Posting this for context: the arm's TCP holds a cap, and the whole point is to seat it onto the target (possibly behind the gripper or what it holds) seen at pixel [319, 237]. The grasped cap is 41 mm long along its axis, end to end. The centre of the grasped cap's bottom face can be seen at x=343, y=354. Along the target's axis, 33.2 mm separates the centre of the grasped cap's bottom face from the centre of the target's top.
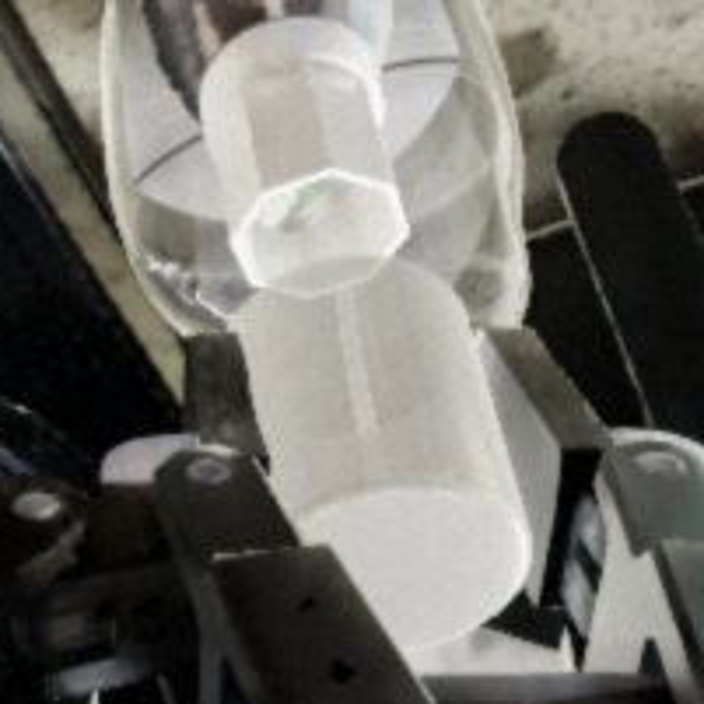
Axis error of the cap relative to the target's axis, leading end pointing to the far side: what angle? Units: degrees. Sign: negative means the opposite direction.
9

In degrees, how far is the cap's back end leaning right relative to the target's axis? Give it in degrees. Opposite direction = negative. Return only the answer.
0

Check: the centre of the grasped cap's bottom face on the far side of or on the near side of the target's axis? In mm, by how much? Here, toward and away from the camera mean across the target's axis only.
Near side, 9.5 mm

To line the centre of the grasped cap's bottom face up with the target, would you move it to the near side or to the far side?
Far side
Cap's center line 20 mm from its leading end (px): x=365, y=453
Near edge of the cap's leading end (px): x=321, y=259
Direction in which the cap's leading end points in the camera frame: [0.01, -0.70, 0.72]
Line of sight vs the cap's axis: 42°
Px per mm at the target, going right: 6.1
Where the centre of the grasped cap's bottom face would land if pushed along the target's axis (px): x=307, y=197
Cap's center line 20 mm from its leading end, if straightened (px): x=369, y=467
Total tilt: 9°
